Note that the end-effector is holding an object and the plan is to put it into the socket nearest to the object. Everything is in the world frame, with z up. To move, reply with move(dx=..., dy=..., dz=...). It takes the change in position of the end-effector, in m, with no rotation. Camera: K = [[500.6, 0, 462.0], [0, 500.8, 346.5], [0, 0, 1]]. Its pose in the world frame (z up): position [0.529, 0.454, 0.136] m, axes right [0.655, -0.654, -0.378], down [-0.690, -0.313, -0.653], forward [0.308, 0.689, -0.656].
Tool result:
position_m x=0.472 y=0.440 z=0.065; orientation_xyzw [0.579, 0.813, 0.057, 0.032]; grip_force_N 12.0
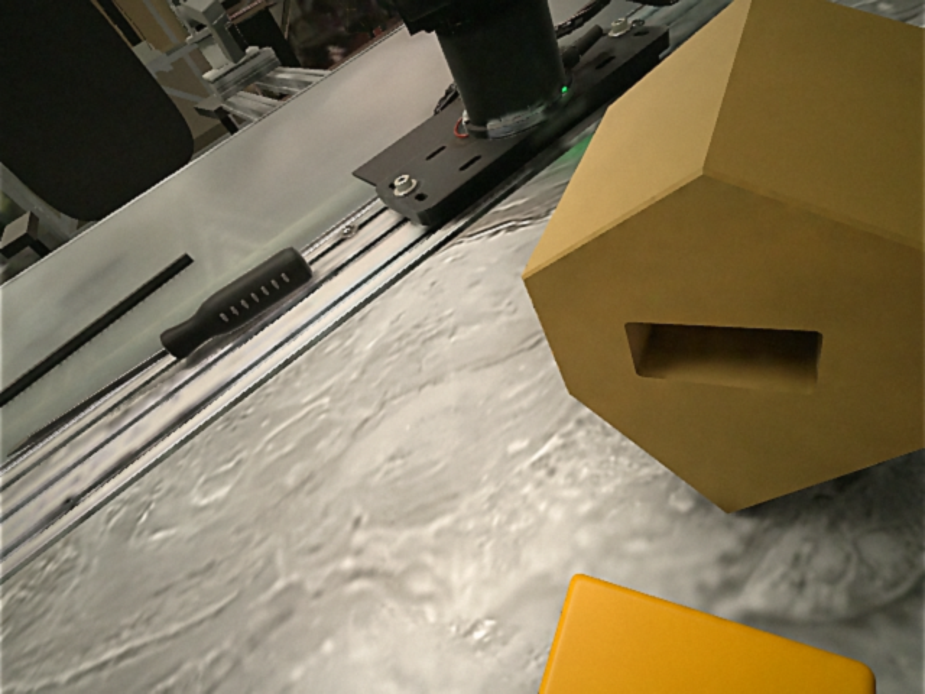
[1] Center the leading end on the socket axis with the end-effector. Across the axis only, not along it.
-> move(dx=-0.002, dy=0.005, dz=-0.007)
